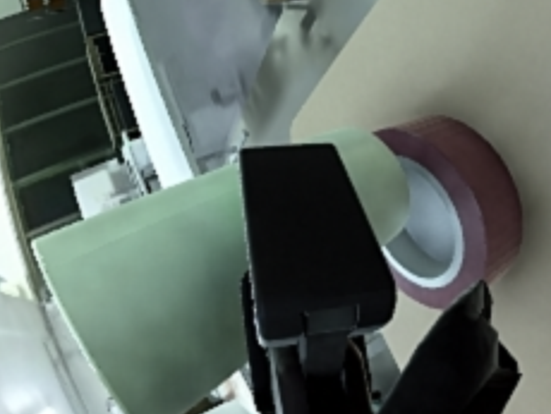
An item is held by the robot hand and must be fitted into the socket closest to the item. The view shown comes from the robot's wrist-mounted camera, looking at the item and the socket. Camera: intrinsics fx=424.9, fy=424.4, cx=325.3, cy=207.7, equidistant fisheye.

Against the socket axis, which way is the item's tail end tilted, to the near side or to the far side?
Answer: Near side
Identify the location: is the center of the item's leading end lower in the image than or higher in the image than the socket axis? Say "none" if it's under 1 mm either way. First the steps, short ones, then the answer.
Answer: Leading end at [363, 184], socket at [408, 223]
Gap along the axis ≈ 25.2 mm
Pushed straight in, it lands at [397, 170]
Its miss has a component of 53.8 px toward the top of the picture
Scale that way ≈ 1.7 px/mm
Offset = 53.8 / 1.7 = 31.6 mm
Answer: Higher
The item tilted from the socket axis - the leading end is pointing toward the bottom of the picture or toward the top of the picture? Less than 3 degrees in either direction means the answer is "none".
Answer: Up
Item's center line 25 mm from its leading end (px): [331, 202]
